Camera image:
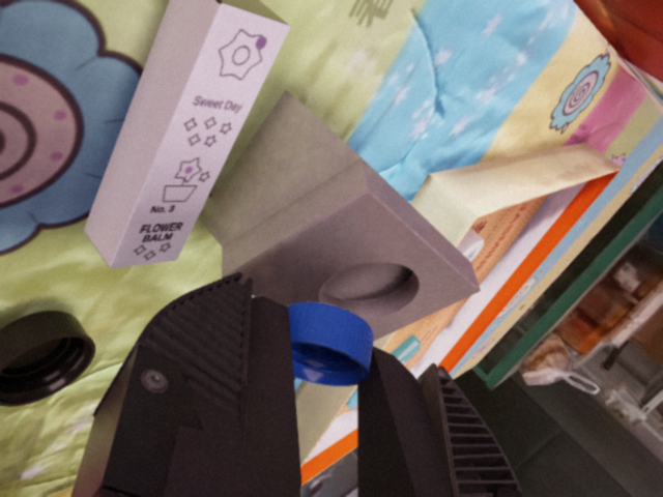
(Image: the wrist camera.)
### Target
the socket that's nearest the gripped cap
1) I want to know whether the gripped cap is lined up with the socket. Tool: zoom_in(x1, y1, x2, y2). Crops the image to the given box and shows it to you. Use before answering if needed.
zoom_in(150, 110, 500, 460)
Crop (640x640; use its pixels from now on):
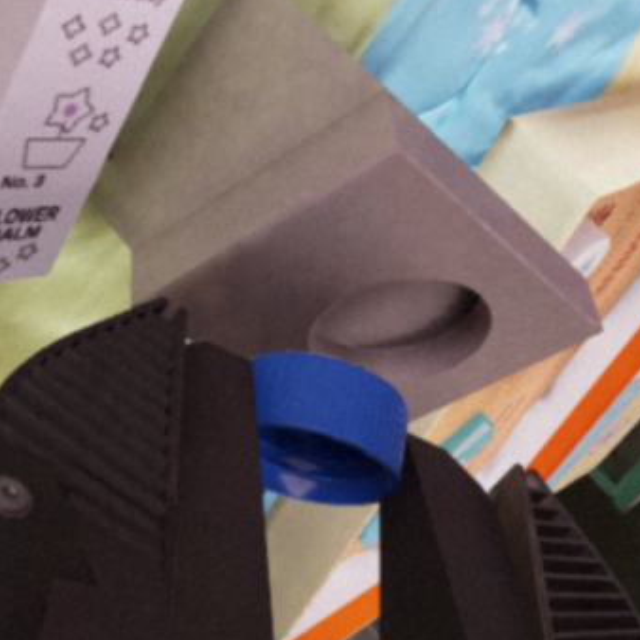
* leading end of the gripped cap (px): (321,392)
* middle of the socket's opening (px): (400,334)
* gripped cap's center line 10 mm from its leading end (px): (308,445)
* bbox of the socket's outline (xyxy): [308, 277, 491, 384]
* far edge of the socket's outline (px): (404,382)
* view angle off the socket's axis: 56°
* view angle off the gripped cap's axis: 65°
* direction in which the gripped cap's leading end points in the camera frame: [0.21, -0.82, 0.54]
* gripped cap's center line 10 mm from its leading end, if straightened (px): (327,443)
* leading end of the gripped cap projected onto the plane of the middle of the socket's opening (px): (314,336)
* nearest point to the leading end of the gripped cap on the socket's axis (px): (410,389)
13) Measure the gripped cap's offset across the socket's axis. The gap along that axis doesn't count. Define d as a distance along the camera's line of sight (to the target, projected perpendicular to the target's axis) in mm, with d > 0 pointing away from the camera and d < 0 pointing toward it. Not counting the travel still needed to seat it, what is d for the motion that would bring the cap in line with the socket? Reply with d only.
3.6
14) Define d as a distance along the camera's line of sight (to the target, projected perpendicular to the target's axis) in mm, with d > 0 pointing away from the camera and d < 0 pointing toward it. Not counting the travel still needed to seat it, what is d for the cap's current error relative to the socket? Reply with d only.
-3.6
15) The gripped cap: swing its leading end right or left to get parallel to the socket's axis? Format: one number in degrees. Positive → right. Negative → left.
-19
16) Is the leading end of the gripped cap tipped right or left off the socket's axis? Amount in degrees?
right, 19°
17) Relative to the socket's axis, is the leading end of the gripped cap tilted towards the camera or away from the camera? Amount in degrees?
towards, 4°
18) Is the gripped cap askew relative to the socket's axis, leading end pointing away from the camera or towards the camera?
towards
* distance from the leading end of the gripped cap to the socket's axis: 15.7 mm
